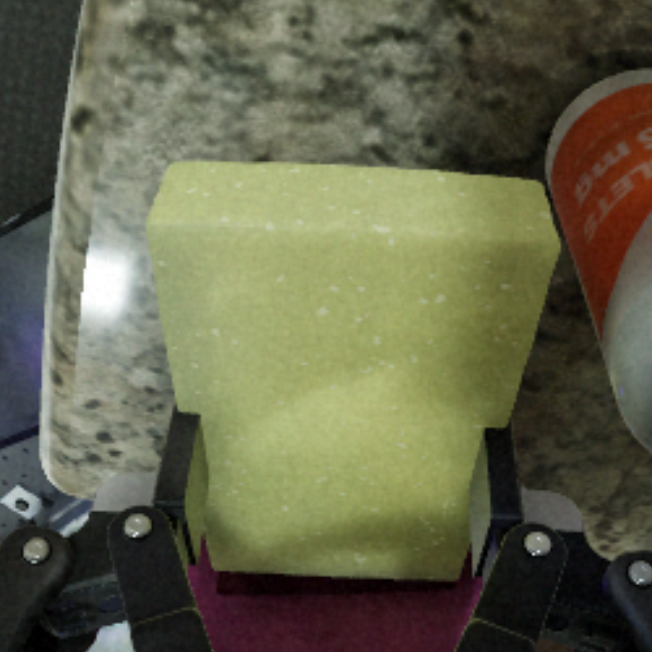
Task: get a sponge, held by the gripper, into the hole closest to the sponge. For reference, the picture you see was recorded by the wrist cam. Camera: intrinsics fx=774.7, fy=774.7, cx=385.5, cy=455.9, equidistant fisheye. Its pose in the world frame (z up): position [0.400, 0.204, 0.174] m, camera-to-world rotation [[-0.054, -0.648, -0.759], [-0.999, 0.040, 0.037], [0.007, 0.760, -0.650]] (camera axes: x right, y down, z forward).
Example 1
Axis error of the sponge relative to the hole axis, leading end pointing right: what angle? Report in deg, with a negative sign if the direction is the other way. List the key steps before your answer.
Leading end at [336, 547]
50 mm back along its center line: [341, 434]
If it were straight, that would be at [313, 425]
The difference has a component of 25.6 px right
At about 4.39 px/mm, that's 25.6 / 4.39 = 5.8 mm
Its tail end leans asin(5.8 / 50) = 7° that way, so its leading end points left
So: -7

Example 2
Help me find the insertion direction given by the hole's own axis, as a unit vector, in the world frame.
[-1.00, 0.00, 0.00]

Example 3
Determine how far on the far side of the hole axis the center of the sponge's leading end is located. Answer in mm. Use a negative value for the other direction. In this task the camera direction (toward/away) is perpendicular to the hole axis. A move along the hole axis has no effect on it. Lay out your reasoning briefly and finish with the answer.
Leading end at [336, 547], hole at [338, 561]
Gap along the axis ≈ 4.7 mm
Pushed straight in, it lands at [338, 556]
Its miss has a component of 5.1 px farther from the camera
Scale that way ≈ 2.94 px/mm
Offset = 5.1 / 2.94 = 1.7 mm
So: +1.7

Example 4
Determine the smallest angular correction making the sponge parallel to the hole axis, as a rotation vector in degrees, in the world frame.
[0, 3, 7]

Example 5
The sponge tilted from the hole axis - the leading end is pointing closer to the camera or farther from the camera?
farther

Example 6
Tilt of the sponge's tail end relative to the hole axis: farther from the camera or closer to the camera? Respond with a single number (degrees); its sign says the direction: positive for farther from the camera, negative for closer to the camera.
-5

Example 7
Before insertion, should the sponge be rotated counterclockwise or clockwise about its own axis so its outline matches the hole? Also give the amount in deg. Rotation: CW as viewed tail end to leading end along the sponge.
0 degrees

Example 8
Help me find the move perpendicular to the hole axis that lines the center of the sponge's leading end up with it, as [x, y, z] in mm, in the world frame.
[0.0, 0.0, 1.8]
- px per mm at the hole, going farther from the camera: 3.0
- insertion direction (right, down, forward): [0.05, 0.65, 0.76]
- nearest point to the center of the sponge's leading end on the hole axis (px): [336, 552]
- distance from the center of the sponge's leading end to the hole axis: 1.8 mm
